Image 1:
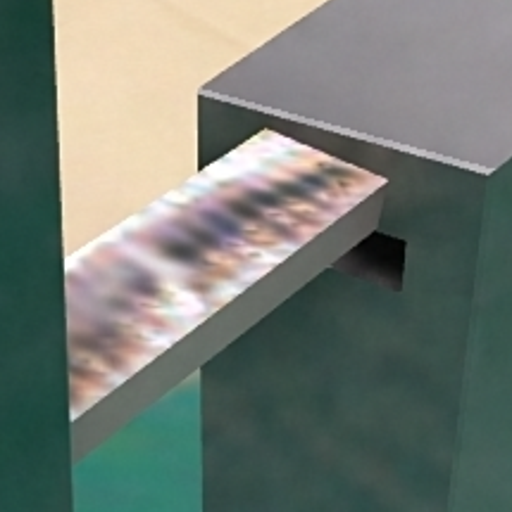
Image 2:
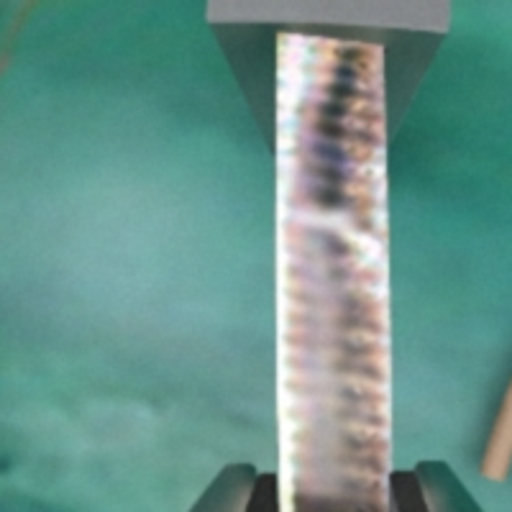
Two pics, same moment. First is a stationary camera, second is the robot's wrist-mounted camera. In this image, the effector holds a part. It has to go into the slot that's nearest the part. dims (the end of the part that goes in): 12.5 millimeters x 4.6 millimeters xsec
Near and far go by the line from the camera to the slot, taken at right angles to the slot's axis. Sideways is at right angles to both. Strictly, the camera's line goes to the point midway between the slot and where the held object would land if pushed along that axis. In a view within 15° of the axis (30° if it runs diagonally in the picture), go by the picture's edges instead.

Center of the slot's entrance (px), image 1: (332, 243)
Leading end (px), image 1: (325, 173)
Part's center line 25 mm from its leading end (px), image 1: (145, 298)
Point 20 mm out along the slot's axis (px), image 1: (184, 357)
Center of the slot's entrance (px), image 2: (332, 50)
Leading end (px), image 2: (328, 40)
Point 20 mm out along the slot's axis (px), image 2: (322, 197)
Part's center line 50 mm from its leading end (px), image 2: (330, 450)
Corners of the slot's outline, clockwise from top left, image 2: (277, 43), (387, 48), (384, 59), (280, 54)
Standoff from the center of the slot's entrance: 0.9 mm
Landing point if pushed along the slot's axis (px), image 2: (329, 33)
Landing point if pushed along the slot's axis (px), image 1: (332, 168)
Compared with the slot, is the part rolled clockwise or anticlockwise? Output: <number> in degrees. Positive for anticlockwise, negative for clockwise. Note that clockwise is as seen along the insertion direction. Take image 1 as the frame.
-5
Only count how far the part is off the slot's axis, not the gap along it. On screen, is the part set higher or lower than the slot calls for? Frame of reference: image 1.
higher
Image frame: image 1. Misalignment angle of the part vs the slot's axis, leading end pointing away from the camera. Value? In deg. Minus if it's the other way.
6
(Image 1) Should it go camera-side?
No.
